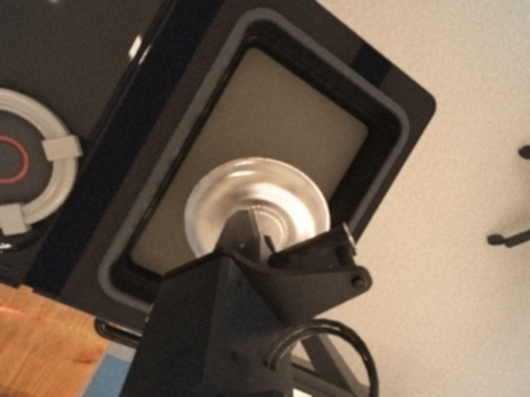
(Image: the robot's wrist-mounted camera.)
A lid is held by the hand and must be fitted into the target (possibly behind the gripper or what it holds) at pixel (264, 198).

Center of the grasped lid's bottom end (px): (256, 227)
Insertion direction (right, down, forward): [-0.20, -0.16, 0.97]
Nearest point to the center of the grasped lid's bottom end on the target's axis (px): (270, 203)
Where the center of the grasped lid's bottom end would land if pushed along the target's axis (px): (251, 220)
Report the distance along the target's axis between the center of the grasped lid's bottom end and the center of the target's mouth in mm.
Unclear from nearly end-on: roughly 5 to 28 mm. A look from the side would settle it.
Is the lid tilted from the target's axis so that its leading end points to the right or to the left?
Right
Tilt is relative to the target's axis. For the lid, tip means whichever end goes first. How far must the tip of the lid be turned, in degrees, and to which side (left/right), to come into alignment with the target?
12 degrees, left
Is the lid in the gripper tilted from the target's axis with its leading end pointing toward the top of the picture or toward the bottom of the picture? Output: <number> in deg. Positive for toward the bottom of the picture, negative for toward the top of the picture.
-14
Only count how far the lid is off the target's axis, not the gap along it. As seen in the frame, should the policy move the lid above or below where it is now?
Above
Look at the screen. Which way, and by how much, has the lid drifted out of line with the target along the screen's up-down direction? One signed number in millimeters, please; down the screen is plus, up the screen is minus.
+15.6 mm
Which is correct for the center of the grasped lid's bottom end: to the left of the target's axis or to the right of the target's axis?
Left
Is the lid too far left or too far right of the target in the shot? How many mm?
Left, 9.3 mm
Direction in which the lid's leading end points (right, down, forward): [0.02, -0.40, 0.91]
